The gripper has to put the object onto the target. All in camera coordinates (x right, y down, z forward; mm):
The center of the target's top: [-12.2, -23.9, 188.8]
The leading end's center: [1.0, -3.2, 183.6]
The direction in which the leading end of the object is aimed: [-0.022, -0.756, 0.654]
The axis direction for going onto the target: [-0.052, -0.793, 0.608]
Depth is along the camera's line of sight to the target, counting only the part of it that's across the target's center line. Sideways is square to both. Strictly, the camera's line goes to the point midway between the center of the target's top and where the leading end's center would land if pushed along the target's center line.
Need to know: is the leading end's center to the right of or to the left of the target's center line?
right
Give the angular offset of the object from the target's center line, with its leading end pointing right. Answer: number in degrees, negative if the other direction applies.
1.7
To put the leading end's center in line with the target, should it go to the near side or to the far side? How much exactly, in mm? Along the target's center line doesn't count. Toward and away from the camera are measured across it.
near side, 9 mm
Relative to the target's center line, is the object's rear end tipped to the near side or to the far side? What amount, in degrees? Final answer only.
near side, 3.4°
